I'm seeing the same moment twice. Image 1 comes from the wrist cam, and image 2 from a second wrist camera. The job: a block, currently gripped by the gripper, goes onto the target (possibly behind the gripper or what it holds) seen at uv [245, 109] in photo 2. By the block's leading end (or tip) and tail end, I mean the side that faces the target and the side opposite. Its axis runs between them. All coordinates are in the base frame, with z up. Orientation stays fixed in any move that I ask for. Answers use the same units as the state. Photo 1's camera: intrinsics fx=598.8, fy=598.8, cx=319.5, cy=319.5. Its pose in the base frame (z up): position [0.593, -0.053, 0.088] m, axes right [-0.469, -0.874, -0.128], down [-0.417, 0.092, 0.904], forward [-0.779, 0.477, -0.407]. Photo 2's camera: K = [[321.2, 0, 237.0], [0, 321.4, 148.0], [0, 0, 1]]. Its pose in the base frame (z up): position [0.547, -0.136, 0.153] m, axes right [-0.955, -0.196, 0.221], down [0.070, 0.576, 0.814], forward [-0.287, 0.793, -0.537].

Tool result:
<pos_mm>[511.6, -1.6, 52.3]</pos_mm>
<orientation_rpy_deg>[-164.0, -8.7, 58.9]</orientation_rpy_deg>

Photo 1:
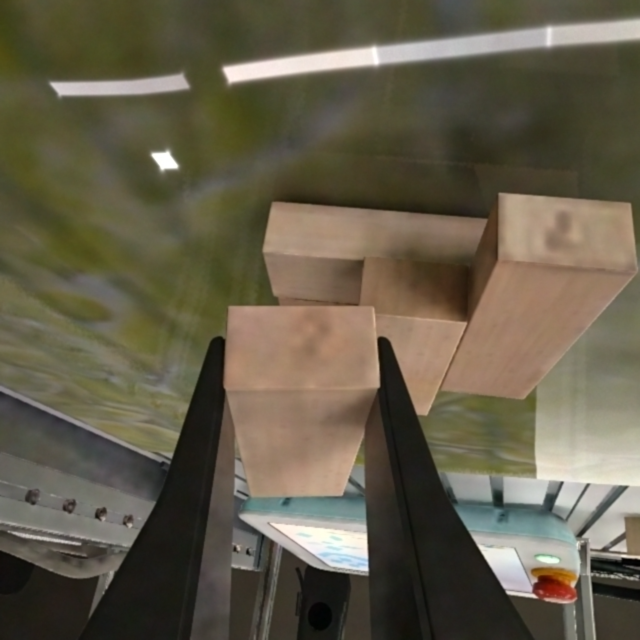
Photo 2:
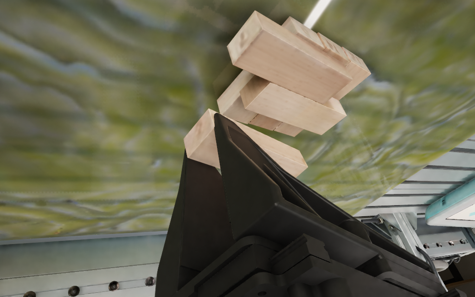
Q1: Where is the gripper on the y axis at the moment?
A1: -1.6 mm

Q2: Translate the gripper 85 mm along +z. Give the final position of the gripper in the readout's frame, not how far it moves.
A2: [511.6, -1.6, 137.3]

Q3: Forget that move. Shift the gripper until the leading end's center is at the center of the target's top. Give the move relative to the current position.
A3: [-8.4, 5.3, -32.8]
